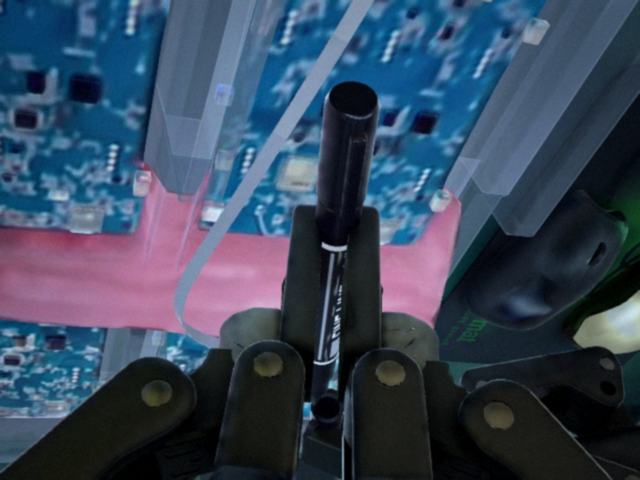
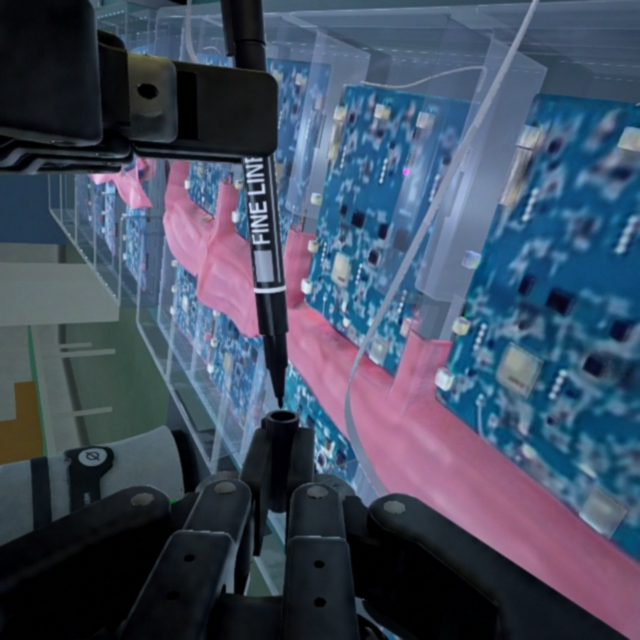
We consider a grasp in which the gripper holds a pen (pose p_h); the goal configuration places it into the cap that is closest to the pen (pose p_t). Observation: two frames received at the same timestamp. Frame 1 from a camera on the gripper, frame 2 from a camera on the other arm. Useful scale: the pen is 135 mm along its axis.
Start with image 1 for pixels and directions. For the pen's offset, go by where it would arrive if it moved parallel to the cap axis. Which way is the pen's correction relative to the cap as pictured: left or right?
Right

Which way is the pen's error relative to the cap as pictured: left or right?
Left

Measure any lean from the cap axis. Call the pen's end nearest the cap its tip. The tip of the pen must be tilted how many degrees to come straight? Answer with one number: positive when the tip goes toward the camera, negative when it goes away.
+6°

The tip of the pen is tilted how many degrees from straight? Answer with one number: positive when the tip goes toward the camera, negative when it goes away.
-6°

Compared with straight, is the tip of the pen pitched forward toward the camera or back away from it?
The tip is pitched back away from the camera.
